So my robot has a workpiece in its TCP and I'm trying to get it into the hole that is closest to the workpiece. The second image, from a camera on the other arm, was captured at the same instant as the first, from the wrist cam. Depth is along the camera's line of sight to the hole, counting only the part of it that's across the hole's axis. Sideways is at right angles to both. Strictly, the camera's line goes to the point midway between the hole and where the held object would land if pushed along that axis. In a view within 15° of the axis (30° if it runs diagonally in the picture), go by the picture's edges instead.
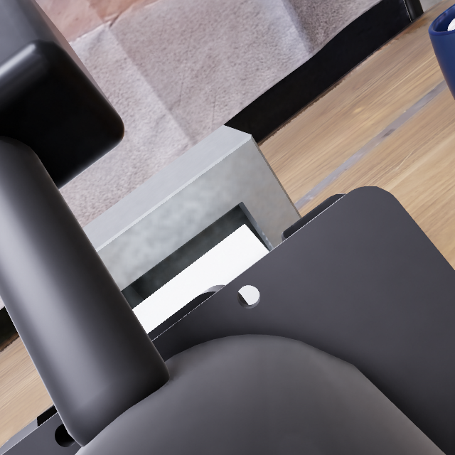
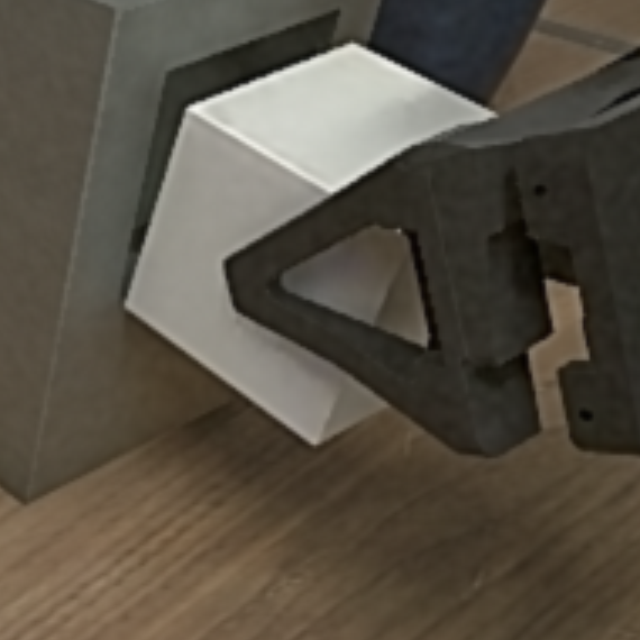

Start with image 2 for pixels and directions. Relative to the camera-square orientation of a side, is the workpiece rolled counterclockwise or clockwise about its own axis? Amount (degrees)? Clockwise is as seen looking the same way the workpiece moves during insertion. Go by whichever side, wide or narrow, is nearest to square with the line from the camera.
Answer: Counterclockwise, 35 deg
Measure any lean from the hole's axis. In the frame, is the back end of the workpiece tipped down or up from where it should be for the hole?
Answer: down
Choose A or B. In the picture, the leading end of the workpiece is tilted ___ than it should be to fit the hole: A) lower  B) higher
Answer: B
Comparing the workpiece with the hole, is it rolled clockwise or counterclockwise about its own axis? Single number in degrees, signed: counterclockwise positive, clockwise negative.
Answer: 1
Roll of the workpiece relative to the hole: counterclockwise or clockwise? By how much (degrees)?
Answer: Counterclockwise, 1 deg
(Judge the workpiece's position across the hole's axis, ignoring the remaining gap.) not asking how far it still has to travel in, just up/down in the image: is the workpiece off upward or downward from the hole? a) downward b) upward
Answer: a
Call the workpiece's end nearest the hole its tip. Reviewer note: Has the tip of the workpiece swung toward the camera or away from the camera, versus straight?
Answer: The tip has swung 2° toward the camera.
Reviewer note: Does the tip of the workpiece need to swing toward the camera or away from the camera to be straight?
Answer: The tip needs to swing 2° away from the camera.
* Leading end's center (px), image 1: (225, 312)
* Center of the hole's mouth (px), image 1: (222, 299)
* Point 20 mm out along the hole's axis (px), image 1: (234, 322)
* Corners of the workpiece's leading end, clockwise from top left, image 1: (127, 312), (244, 223), (308, 311), (209, 386)
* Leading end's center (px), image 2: (235, 177)
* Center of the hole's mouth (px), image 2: (227, 158)
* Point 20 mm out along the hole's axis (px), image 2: (289, 187)
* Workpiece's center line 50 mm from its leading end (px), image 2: (393, 274)
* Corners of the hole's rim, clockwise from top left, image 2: (166, 71), (341, 8), (277, 231), (116, 303)
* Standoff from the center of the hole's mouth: 5.1 mm
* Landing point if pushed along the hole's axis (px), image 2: (219, 170)
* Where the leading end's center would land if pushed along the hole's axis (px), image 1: (222, 306)
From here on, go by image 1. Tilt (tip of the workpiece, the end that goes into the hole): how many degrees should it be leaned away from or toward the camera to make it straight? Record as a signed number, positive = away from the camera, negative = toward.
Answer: 6°
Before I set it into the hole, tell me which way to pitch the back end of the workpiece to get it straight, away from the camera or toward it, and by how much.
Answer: Toward the camera by 6°
